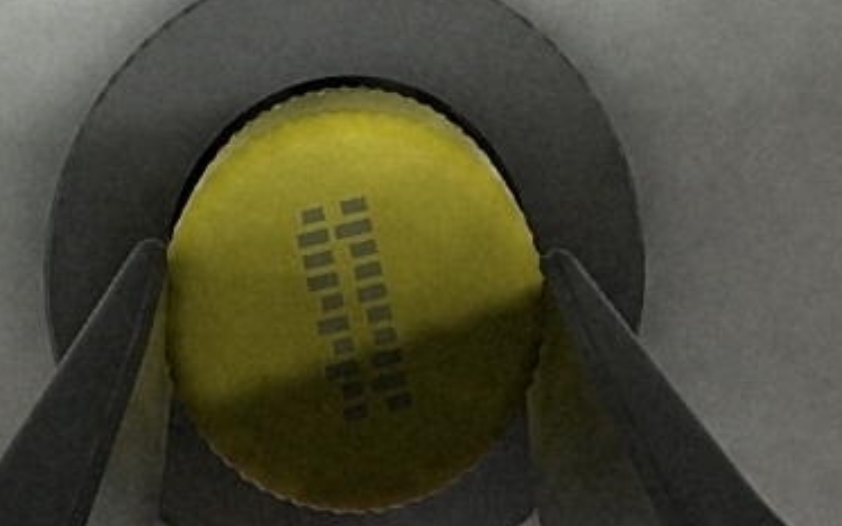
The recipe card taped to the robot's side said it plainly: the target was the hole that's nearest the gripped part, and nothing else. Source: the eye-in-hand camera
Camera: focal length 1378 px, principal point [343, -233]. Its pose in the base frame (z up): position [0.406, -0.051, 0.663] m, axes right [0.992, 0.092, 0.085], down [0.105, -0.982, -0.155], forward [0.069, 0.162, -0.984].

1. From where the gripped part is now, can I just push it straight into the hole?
No. Tilt the gripped part's rear end 5° right, pivoting on its leading end. Then push it straight in.
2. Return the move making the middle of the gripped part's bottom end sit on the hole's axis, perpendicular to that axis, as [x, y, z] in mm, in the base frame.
[0.2, -0.6, 0.0]
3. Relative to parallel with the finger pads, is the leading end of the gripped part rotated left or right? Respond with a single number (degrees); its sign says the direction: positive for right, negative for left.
2
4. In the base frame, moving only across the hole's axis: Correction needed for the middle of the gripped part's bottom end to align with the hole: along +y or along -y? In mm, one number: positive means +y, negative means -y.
-0.6
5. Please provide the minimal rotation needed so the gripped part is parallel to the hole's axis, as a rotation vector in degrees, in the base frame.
[-1, 5, 0]
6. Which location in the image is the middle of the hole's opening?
[350, 263]
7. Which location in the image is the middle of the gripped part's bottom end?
[350, 260]
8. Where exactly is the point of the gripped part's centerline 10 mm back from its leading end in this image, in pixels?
[351, 284]
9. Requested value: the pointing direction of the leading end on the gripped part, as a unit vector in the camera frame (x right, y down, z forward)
[0.00, 0.14, 0.99]
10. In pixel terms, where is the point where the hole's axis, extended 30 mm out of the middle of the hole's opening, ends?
[387, 345]
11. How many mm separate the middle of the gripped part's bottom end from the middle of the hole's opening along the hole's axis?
Hard to tell from nearly end-on: probably 0 to 10 mm. A side view would help.
